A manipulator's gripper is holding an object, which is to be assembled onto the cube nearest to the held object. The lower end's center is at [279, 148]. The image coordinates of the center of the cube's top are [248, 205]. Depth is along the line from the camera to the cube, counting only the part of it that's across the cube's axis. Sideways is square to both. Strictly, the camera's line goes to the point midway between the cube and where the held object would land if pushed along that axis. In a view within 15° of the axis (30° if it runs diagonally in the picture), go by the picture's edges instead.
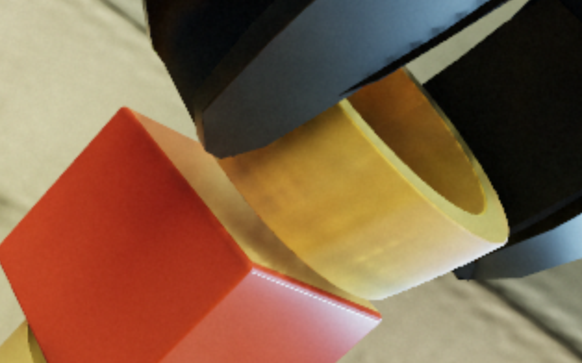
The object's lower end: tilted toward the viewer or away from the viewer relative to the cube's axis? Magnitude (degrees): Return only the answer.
away, 10°
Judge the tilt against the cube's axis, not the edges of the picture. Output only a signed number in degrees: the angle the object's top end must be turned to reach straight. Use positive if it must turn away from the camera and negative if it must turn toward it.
10
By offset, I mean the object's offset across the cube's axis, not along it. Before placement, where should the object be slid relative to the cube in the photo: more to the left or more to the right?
It should be slid more to the right.
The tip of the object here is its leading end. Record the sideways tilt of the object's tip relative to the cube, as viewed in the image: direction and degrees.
Left, 13°
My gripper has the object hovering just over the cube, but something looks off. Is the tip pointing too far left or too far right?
Too far left.
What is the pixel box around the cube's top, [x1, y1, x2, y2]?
[121, 101, 388, 320]
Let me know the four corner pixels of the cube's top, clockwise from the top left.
[121, 101], [245, 163], [388, 320], [252, 265]
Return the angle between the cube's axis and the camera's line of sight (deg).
77°
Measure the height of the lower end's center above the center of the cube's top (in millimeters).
8.3 mm
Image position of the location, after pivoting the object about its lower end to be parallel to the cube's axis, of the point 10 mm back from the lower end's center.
[334, 92]
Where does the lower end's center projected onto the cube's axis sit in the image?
[292, 160]
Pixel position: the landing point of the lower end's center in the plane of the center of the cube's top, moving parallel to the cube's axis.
[236, 192]
